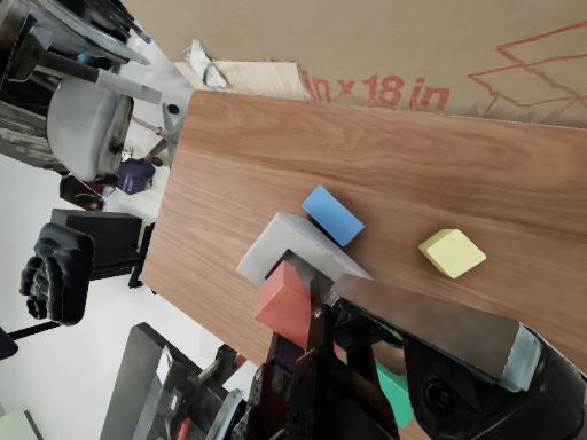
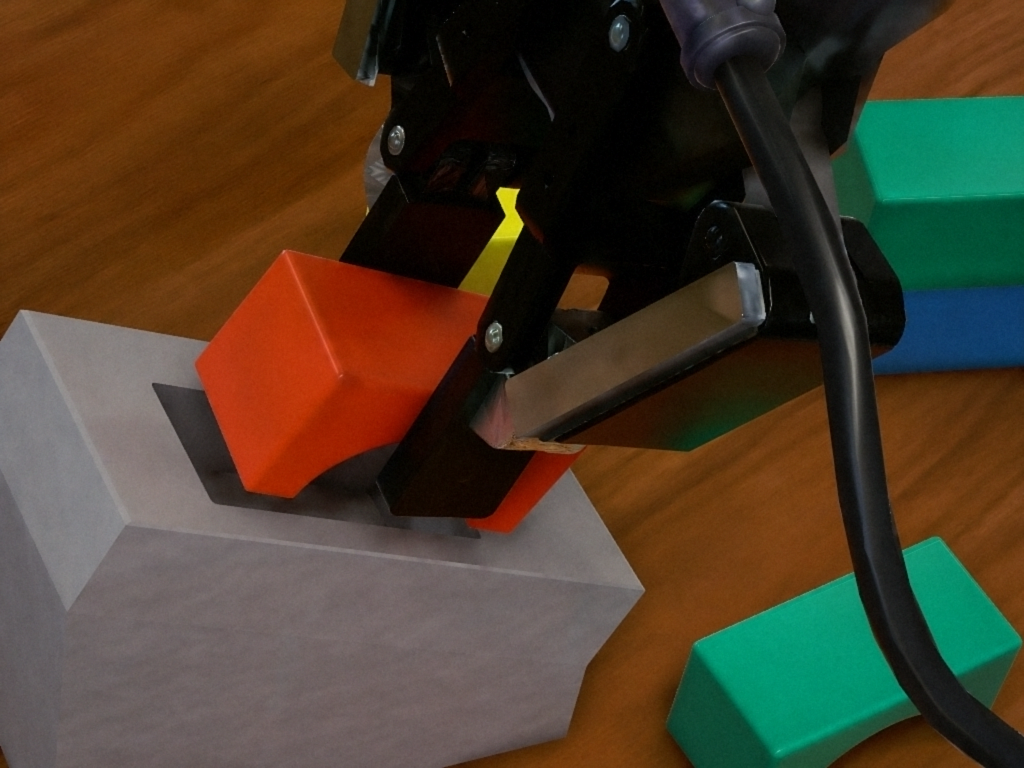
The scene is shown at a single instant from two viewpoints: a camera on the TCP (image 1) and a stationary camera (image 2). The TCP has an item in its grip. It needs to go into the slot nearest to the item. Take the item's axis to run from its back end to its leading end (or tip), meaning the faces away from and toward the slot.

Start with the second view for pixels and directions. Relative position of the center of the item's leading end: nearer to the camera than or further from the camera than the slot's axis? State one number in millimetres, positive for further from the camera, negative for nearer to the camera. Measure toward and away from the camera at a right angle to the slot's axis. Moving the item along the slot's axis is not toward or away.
-4
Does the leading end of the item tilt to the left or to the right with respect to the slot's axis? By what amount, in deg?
Left, 5 degrees
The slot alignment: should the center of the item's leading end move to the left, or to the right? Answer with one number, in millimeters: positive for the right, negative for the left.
-4
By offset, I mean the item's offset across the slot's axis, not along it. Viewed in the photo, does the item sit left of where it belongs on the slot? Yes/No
No
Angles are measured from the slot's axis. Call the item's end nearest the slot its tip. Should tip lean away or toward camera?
toward
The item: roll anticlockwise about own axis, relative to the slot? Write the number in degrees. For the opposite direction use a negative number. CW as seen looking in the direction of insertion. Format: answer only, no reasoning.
-1
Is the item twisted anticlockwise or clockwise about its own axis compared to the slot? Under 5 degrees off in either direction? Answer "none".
none
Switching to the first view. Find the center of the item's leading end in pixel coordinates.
(303, 295)
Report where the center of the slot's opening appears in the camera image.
(306, 284)
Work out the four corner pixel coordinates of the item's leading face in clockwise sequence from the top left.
(284, 259), (345, 303), (320, 328), (259, 288)
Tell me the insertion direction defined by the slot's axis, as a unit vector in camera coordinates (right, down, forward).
[-0.08, -0.18, 0.98]
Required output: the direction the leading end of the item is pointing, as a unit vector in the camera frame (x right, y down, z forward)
[-0.04, -0.26, 0.96]
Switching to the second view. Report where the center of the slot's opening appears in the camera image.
(319, 462)
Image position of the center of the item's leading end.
(353, 451)
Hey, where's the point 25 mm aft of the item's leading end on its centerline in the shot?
(434, 357)
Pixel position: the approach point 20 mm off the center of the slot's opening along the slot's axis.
(377, 380)
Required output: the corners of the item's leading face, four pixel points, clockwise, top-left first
(190, 362), (452, 414), (510, 537), (243, 493)
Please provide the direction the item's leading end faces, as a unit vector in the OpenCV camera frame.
[-0.58, 0.65, 0.49]
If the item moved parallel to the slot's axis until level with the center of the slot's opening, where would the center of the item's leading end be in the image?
(330, 484)
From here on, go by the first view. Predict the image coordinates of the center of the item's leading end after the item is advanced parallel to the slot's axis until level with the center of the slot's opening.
(302, 289)
